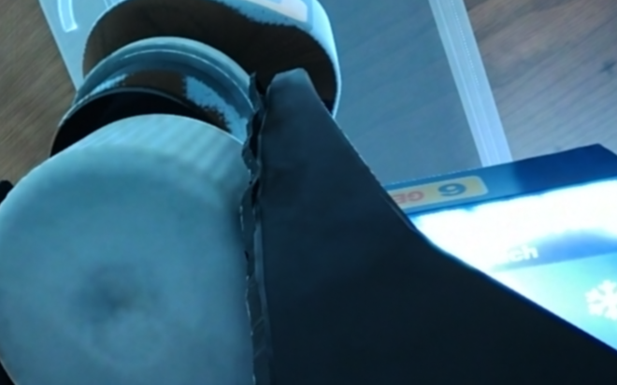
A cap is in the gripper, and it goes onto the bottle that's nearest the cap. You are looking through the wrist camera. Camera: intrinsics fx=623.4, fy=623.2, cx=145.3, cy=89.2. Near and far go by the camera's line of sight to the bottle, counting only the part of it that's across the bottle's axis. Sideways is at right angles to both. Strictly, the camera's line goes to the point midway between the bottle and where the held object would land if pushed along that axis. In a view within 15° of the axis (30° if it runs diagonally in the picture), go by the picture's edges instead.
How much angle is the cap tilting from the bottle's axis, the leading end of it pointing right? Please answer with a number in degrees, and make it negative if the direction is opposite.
5
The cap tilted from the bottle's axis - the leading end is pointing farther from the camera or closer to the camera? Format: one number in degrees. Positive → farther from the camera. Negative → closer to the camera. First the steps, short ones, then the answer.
Leading end at (165, 247)
10 mm back along its center line: (138, 285)
If it were straight, that would be at (142, 299)
The difference has a component of 9.5 px closer to the camera
At about 8.5 px/mm, that's 9.5 / 8.5 = 1.1 mm
Its rear end leans asin(1.1 / 10) = 6° that way, so its leading end points farther from the camera
Final answer: 6
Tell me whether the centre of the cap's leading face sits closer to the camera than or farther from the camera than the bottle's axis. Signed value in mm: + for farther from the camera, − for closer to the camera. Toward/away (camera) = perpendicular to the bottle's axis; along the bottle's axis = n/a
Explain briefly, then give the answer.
Leading end at (165, 247), bottle at (139, 185)
Gap along the axis ≈ 6.9 mm
Pushed straight on, it lands at (177, 218)
Its miss has a component of 10.5 px farther from the camera
Scale that way ≈ 7.16 px/mm
Offset = 10.5 / 7.16 = 1.5 mm
Final answer: 1.5
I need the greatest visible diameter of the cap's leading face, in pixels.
275 px
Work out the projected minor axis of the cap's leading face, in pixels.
245 px
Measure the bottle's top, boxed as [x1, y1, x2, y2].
[44, 86, 241, 274]
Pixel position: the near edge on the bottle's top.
(182, 99)
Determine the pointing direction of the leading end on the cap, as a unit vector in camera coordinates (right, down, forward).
[0.29, -0.13, 0.95]
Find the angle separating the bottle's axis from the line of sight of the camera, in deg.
29 degrees
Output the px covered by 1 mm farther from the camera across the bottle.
7.2
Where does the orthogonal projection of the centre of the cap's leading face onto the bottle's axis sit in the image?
(123, 210)
